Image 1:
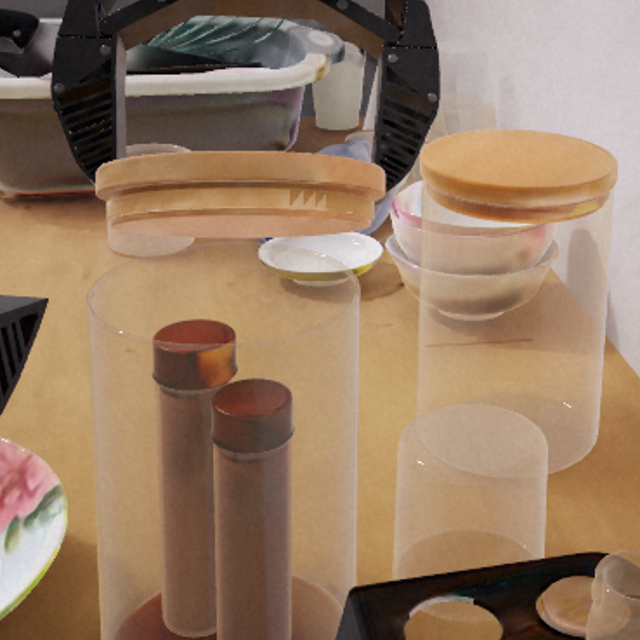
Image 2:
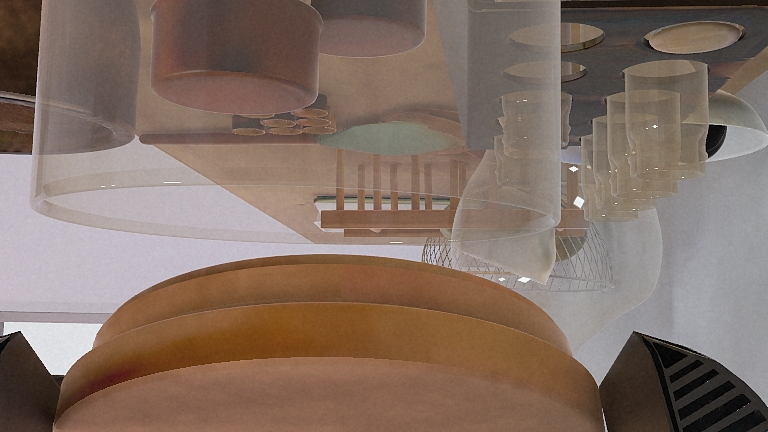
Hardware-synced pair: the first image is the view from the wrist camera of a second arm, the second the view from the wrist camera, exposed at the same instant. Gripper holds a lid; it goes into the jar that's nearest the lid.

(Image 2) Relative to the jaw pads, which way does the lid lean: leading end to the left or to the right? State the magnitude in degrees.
Right, 1 deg
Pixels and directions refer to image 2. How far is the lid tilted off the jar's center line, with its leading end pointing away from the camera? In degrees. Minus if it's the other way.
25
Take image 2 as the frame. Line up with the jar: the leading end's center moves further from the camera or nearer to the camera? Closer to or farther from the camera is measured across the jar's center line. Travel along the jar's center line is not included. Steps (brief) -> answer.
Image 2: leading end at [335, 361], jar at [302, 222]
Image 1: leading end at [243, 227], jar at [226, 288]
Let g be the gap along the axis, d the offset away from image 2's camera, and s the offset to the right in image 2
s ≈ 7.3 mm
In image 2 it looks 27.9 mm out along the axis: 0.99 g + 0.11 d = 27.9
In image 1 it looks 21.2 mm out along the axis: 0.92 g - 0.38 d - 0.04 s = 21.2
Solving: g = 27.2 mm, d = 9.2 mm
Final answer: Nearer
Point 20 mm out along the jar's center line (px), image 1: [225, 237]
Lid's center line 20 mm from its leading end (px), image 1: [244, 172]
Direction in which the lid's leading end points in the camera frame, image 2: [-0.01, -0.85, 0.52]
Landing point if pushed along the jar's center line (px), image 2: [339, 228]
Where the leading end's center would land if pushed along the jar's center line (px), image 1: [244, 298]
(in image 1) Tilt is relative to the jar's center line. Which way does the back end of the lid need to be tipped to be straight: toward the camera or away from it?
The back end needs to be tipped toward the camera.
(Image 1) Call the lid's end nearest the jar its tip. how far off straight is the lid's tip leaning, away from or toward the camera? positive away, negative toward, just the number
-25°
